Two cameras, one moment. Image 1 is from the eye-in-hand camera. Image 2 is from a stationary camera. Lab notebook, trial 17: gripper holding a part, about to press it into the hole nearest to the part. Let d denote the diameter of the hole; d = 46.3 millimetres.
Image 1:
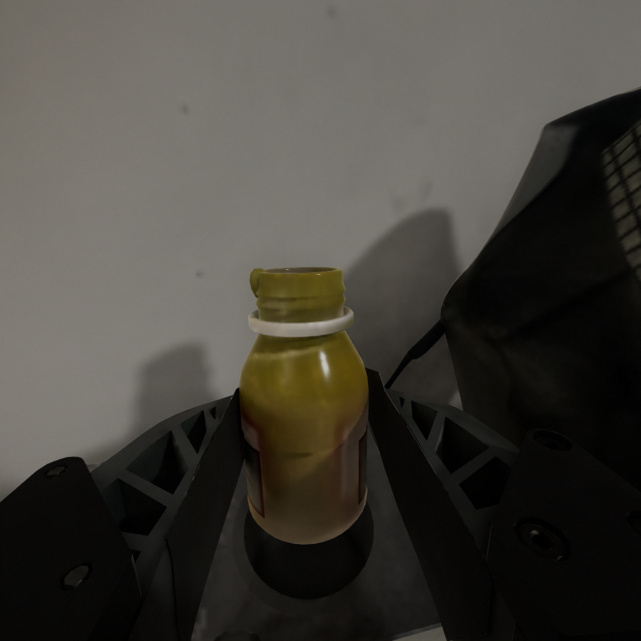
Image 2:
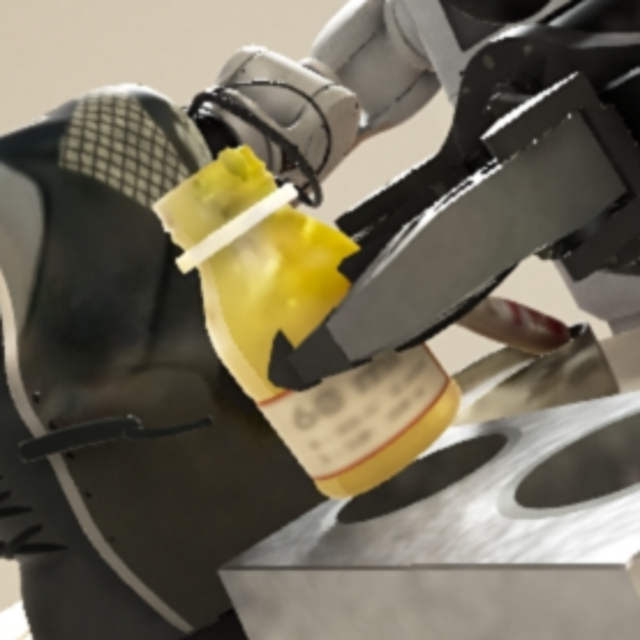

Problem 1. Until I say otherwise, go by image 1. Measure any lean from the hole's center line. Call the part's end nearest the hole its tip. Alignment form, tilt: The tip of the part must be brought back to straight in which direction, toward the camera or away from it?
The tip must be brought back 13° away from the camera.
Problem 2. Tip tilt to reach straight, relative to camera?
13° away from the camera.
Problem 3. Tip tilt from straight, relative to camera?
13° toward the camera.
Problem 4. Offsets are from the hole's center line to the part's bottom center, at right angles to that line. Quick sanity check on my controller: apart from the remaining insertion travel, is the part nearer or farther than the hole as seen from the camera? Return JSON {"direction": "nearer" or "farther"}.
{"direction": "farther"}
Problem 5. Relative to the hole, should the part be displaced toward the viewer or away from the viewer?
Toward the viewer
